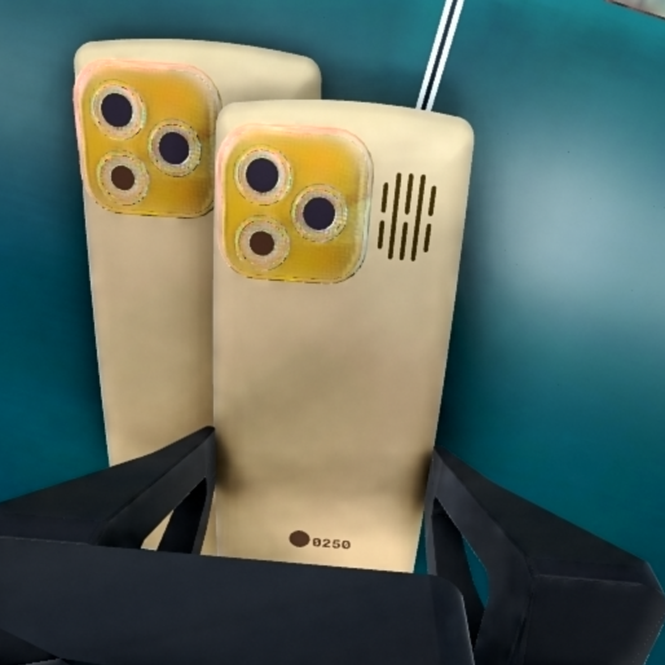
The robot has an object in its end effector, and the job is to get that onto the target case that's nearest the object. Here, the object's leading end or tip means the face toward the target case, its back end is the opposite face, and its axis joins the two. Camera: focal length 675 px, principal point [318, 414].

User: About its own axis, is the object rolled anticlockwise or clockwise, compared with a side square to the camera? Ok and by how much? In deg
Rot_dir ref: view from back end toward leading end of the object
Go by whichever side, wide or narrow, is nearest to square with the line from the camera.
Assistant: anticlockwise, 2°

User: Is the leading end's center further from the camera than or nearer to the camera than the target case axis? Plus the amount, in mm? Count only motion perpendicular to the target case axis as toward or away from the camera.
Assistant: further, 2.4 mm

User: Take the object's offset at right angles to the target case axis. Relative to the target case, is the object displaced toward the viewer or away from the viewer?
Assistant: Away from the viewer

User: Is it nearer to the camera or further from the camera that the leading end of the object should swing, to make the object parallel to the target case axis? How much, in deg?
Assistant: 0°

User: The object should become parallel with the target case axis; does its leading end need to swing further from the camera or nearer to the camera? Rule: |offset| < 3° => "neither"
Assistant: neither

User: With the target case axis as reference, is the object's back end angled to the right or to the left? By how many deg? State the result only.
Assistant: left, 1°

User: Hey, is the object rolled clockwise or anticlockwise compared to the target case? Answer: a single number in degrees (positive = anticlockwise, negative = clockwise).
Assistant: -1

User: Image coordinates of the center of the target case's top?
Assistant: [196, 355]

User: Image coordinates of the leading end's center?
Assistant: [325, 404]

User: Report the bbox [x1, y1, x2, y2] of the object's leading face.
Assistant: [206, 93, 486, 615]

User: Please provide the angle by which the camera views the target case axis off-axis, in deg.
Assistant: 27°

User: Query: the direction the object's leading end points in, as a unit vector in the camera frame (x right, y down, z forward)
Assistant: [0.06, -0.48, 0.88]

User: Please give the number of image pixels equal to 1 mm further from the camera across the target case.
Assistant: 3.7

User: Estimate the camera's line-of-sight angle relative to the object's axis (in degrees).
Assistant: 28°

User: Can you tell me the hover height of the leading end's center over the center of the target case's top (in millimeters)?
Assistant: 3.4 mm

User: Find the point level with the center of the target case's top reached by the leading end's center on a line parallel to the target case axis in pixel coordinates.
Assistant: [326, 398]
